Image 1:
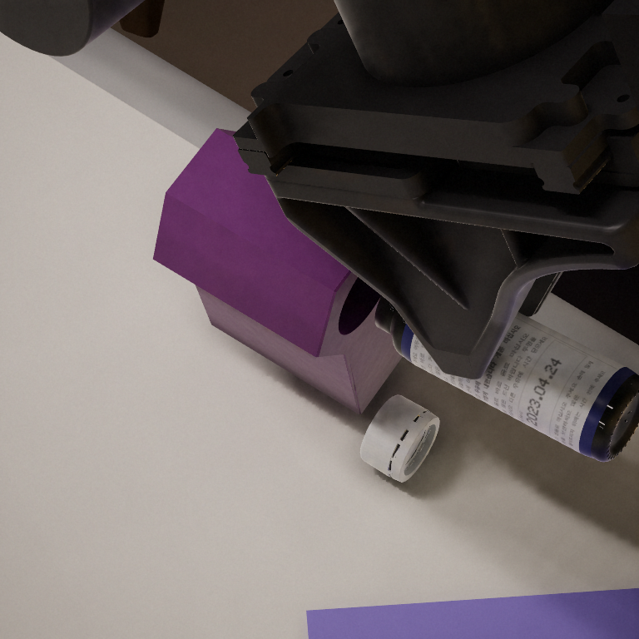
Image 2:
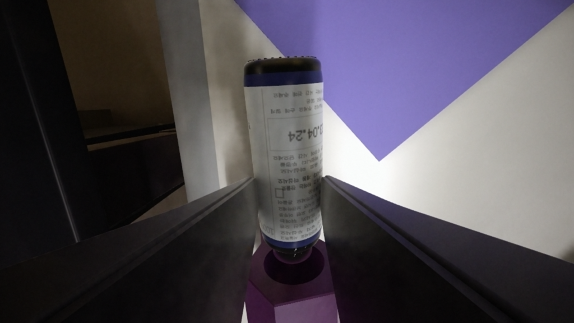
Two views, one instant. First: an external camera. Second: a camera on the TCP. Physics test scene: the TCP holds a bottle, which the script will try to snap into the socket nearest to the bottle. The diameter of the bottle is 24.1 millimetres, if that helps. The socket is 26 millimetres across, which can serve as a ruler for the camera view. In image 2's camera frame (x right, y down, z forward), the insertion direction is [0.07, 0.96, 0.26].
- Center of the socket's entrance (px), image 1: (366, 291)
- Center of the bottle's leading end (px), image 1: (392, 300)
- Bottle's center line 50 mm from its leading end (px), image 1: (557, 386)
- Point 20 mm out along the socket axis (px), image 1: (430, 328)
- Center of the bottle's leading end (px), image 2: (292, 248)
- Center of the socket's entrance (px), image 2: (293, 260)
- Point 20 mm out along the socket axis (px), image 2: (291, 218)
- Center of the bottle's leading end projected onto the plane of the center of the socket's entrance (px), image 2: (293, 264)
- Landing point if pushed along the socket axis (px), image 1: (367, 285)
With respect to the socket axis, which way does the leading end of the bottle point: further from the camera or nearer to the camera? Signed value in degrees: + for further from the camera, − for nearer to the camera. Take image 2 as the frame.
6.1
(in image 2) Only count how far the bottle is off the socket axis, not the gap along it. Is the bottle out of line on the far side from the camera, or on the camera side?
On the camera side, 2.3 mm.
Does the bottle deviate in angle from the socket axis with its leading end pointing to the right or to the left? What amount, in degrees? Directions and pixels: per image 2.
Left, 0.6 degrees
